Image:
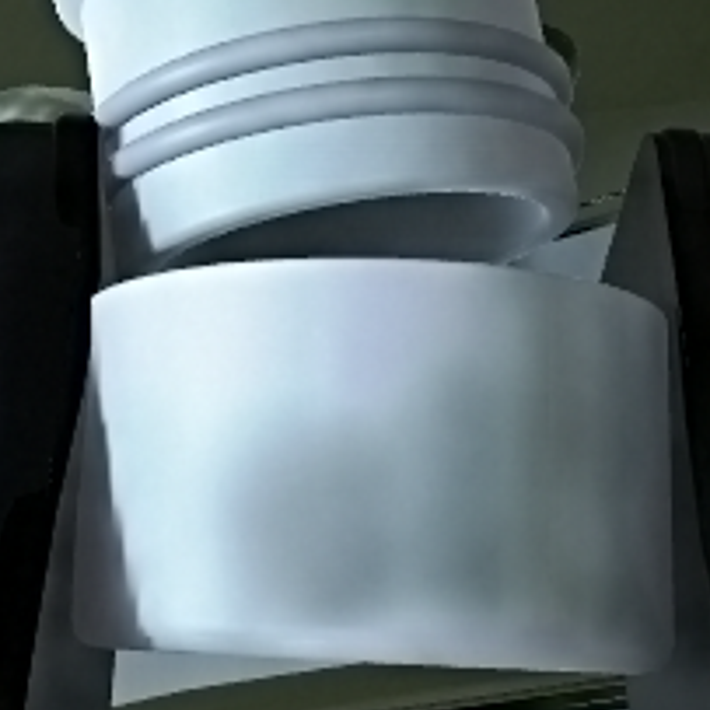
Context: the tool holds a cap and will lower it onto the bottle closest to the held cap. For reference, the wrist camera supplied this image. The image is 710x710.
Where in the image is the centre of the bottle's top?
(347, 260)
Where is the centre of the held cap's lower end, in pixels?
(365, 325)
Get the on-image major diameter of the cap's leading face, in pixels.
585 px
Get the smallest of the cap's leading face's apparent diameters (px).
117 px
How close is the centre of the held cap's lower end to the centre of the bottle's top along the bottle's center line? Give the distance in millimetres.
4.6 mm
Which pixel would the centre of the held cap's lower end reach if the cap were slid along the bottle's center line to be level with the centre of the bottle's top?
(349, 240)
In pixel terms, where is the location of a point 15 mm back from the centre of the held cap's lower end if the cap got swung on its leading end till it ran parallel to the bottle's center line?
(420, 615)
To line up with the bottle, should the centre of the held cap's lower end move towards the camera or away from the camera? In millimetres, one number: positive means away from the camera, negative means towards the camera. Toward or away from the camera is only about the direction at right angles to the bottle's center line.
4.3
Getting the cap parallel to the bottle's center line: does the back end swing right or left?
Right
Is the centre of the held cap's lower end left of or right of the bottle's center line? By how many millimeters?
Right, 0.3 mm
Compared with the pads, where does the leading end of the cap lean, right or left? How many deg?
0 degrees
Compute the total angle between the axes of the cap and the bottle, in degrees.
11 degrees
